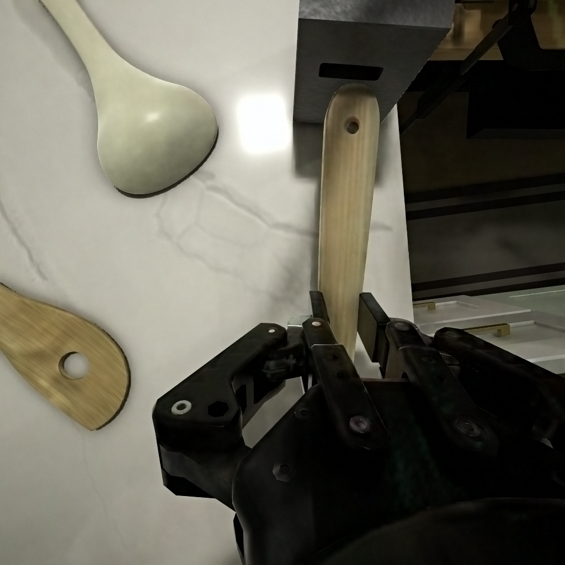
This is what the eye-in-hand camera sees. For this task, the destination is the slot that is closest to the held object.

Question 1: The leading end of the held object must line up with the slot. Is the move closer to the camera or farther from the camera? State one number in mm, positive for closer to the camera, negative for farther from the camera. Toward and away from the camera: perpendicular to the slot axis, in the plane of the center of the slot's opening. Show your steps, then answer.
Leading end at (354, 85), slot at (350, 72)
Gap along the axis ≈ 5.3 mm
Pushed straight in, it lands at (355, 74)
Its miss has a component of 2.5 px farther from the camera
Scale that way ≈ 1.23 px/mm
Offset = 2.5 / 1.23 = 2.0 mm
Answer: 2.0
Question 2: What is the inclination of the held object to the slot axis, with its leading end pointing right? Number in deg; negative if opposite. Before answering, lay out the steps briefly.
Leading end at (354, 85)
50 mm back along its center line: (345, 188)
If it were straight, that would be at (345, 187)
The difference has a component of 0.3 px right
At about 1.94 px/mm, that's 0.3 / 1.94 = 0.2 mm
Its tail end leans asin(0.2 / 50) = 0° that way
Answer: 0
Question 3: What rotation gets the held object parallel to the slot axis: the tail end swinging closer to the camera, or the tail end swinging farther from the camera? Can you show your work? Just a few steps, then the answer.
If it were straight, the held object would be seen about 62° from end-on
It's seen about 66° from end-on
Its tail end leans 66 - 62 = 4° farther from the camera, so its leading end points closer to the camera
Answer: closer
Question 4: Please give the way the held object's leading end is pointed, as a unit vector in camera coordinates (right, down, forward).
[0.05, -0.98, -0.17]
